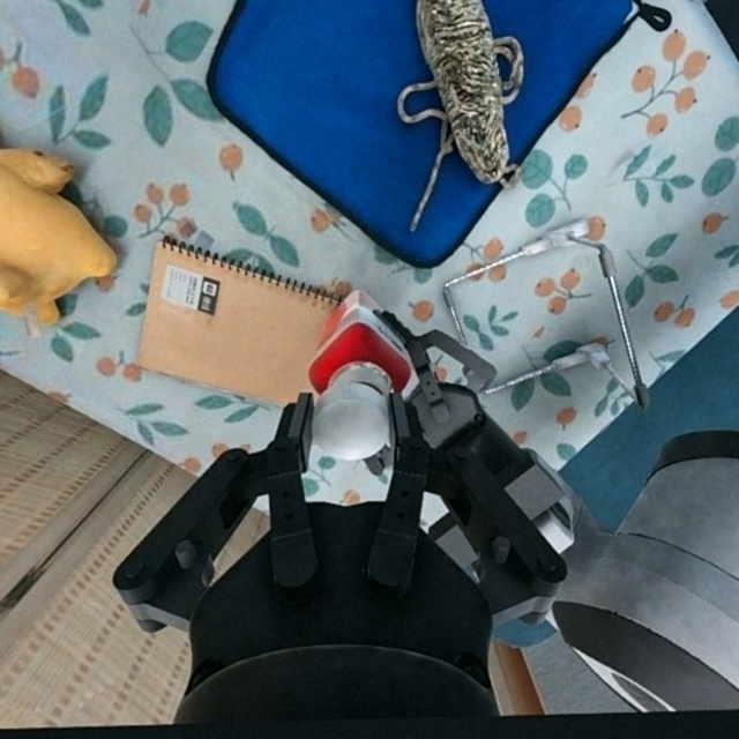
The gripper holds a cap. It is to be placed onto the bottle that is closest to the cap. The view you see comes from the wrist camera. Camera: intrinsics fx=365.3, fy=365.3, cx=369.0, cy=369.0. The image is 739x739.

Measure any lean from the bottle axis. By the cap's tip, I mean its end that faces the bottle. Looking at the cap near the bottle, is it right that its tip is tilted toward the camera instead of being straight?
Yes

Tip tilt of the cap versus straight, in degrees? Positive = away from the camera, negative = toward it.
-10°

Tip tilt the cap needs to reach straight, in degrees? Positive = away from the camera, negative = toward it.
+10°

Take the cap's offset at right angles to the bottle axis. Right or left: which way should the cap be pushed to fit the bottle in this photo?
It should be pushed to the right.

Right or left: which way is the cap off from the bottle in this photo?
It's off to the left.
